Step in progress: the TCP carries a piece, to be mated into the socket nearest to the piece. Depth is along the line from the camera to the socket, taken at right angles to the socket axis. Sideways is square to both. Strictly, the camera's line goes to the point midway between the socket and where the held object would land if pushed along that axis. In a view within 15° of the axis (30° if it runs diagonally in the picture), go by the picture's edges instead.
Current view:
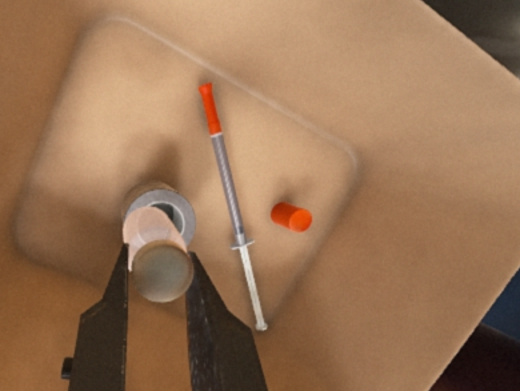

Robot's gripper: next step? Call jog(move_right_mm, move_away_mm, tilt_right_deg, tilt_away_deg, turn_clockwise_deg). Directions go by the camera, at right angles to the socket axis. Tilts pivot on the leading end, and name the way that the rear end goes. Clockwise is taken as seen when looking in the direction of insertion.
jog(7.0, 9.5, 1, 0, 0)
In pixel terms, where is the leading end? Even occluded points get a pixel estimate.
x=147, y=229
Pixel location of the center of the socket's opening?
x=160, y=225
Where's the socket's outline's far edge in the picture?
x=170, y=244
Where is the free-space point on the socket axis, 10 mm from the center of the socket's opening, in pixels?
x=163, y=230
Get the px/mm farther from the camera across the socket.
1.7
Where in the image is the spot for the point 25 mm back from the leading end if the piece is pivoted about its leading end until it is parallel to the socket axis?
x=154, y=246
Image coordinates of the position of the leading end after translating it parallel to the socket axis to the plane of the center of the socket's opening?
x=142, y=217
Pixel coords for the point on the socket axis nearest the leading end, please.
x=168, y=239
